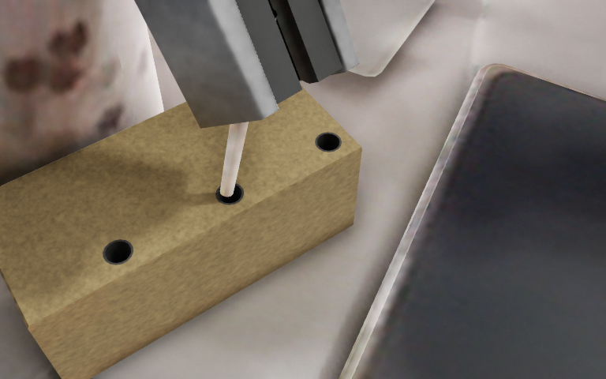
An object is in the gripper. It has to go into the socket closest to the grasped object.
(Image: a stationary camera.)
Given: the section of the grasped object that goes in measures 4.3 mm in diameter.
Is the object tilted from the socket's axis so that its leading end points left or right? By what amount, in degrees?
Left, 12 deg
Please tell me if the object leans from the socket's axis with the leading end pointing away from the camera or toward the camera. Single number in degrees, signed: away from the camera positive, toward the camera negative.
-10
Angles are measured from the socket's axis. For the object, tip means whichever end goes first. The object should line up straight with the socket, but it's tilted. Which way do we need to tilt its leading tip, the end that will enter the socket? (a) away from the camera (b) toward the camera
a
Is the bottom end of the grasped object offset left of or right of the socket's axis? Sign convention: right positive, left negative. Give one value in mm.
-0.7
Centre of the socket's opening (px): (229, 193)
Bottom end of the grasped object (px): (226, 192)
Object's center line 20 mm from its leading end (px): (237, 126)
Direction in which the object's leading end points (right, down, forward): [-0.19, 0.75, 0.64]
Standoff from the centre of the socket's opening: 1.3 mm
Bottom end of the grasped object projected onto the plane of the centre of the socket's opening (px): (227, 195)
